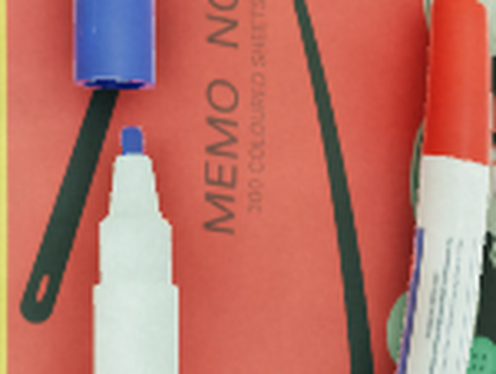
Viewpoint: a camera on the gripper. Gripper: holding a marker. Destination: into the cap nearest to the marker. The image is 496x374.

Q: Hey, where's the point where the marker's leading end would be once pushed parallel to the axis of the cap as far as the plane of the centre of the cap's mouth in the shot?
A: (131, 78)
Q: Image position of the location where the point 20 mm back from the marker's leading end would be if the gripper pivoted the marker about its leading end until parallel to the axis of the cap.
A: (129, 237)
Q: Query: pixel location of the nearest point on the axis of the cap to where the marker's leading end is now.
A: (114, 131)
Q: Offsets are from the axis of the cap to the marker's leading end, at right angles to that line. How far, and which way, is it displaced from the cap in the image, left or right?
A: 3 mm right
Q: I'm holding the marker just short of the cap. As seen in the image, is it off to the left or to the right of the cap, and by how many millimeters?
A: To the right, 3 mm
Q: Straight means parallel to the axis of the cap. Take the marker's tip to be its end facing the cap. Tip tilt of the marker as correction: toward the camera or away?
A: As correction, the tip should be tilted 14° toward the camera.
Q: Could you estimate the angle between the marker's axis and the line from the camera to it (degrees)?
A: 71
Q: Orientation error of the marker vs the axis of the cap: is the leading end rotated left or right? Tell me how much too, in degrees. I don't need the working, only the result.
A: 3° left
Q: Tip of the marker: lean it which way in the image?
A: Right
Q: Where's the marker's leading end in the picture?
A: (131, 128)
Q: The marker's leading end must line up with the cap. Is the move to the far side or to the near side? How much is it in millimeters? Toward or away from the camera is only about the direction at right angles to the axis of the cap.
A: Unclear from this view: probably between 1 mm to the far side and 20 mm to the far side. A closer look or another angle would help.
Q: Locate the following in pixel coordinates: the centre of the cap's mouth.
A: (114, 84)
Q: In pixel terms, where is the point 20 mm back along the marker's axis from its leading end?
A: (135, 235)
